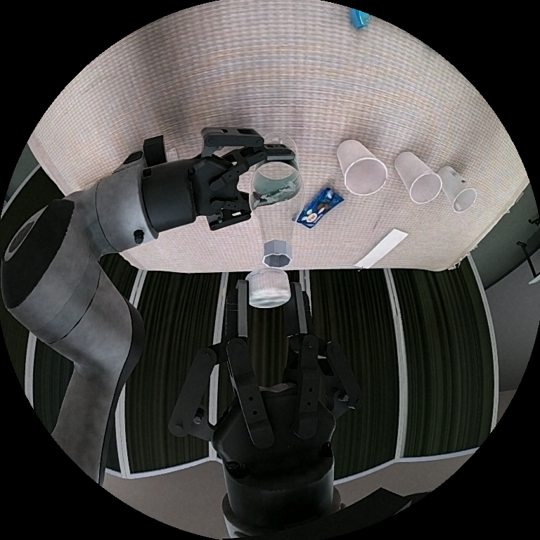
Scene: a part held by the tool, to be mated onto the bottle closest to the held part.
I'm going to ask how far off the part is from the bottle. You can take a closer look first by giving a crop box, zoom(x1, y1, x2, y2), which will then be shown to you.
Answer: zoom(200, 220, 300, 320)
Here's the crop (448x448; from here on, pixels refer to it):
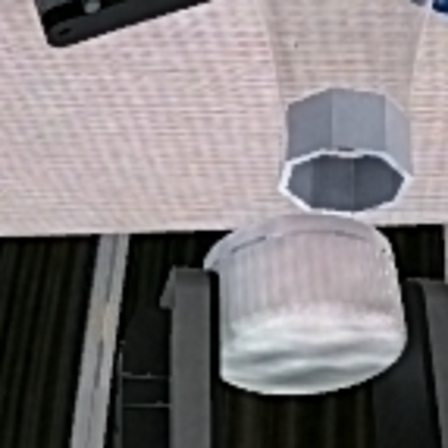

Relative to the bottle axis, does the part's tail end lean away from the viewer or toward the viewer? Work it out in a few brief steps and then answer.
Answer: Leading end at (298, 266)
10 mm back along its center line: (303, 320)
If it were straight, that would be at (296, 322)
The difference has a component of 1.9 px toward the viewer
At about 2.35 px/mm, that's 1.9 / 2.35 = 0.8 mm
Its tail end leans asin(0.8 / 10) = 5° that way, so its leading end points away from the viewer
=> Toward

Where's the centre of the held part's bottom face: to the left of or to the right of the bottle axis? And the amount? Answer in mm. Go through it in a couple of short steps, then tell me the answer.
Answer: Leading end at (298, 266), bottle at (344, 183)
Gap along the axis ≈ 23.6 mm
Pushed straight on, it lands at (302, 146)
Its miss has a component of 43.0 px to the left
Scale that way ≈ 5.39 px/mm
Offset = 43.0 / 5.39 = 8.0 mm
=> Left, 8.0 mm

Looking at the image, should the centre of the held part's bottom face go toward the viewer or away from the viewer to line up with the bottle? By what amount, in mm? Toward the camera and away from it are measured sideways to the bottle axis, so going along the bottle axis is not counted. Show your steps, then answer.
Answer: Leading end at (298, 266), bottle at (344, 183)
Gap along the axis ≈ 23.6 mm
Pushed straight on, it lands at (302, 146)
Its miss has a component of 36.5 px toward the viewer
Scale that way ≈ 2.92 px/mm
Offset = 36.5 / 2.92 = 12.5 mm
=> Away, 12.5 mm

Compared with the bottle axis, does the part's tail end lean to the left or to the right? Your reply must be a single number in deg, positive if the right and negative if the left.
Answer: +7

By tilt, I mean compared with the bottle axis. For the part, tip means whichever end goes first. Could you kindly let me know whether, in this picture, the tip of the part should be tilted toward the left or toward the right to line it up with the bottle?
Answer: The tip should be tilted toward the right.
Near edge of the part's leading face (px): (295, 212)
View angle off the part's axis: 60°
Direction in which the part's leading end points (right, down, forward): [-0.10, -0.83, 0.54]
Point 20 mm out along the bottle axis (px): (343, 279)
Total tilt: 8°
